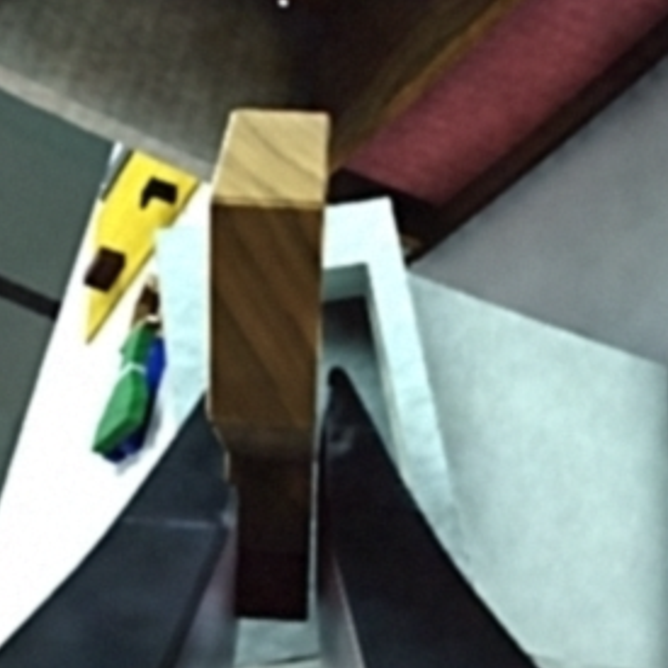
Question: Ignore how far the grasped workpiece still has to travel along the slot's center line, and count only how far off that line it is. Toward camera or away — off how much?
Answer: 5.3 mm toward the camera.
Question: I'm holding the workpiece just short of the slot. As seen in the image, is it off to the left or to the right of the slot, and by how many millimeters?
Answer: To the left, 7.2 mm
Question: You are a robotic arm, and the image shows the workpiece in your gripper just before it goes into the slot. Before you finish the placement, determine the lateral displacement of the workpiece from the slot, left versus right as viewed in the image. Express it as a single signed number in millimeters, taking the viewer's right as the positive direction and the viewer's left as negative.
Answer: -7.2 mm
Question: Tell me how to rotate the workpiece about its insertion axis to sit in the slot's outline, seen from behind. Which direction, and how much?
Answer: Counterclockwise, 12 degrees
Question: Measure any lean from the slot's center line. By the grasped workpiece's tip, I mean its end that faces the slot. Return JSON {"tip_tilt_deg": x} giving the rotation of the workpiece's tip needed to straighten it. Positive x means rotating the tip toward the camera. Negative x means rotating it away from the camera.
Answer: {"tip_tilt_deg": 5}
